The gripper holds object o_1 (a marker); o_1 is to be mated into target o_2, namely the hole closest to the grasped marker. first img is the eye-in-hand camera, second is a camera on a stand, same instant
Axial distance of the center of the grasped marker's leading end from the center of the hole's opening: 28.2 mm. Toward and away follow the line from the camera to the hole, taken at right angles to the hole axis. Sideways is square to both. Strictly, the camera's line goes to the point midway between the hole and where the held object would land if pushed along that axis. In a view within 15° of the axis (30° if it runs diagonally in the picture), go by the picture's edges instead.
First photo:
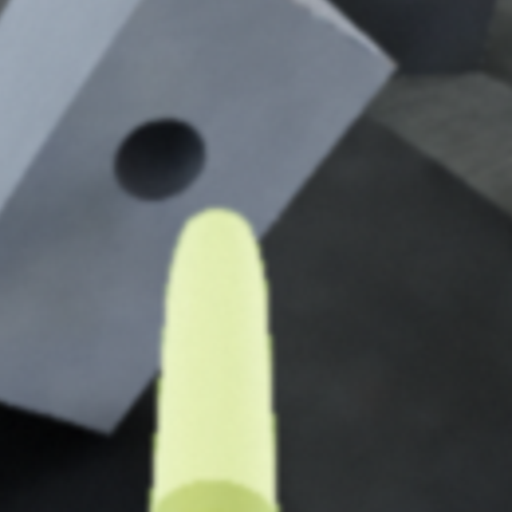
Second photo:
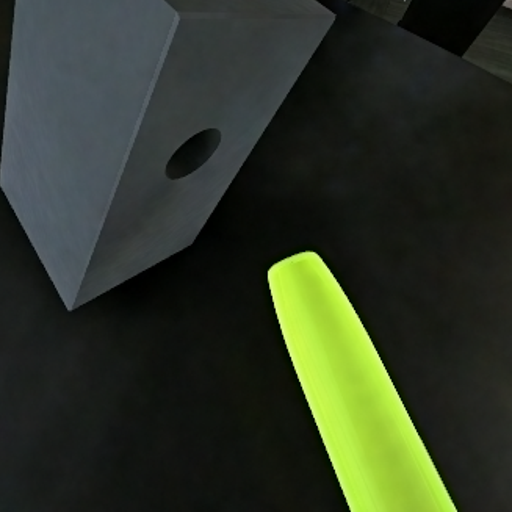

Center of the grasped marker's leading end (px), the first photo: [217, 234]
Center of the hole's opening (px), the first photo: [160, 160]
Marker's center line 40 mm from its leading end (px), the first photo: [214, 445]
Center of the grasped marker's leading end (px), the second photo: [290, 260]
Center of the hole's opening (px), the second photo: [194, 154]
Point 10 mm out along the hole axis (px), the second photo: [224, 189]
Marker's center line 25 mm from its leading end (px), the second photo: [369, 437]
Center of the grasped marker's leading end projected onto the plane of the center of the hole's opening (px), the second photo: [190, 146]
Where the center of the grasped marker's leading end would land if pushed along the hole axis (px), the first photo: [158, 136]
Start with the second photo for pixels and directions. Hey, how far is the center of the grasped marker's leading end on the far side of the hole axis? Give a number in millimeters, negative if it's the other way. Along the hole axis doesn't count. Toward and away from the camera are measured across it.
-4.4
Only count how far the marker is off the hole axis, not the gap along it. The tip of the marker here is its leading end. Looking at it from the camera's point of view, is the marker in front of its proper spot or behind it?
front
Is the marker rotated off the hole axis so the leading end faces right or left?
Right
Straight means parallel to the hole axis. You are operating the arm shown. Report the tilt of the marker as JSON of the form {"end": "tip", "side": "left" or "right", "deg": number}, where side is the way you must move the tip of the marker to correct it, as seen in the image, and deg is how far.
{"end": "tip", "side": "left", "deg": 18}
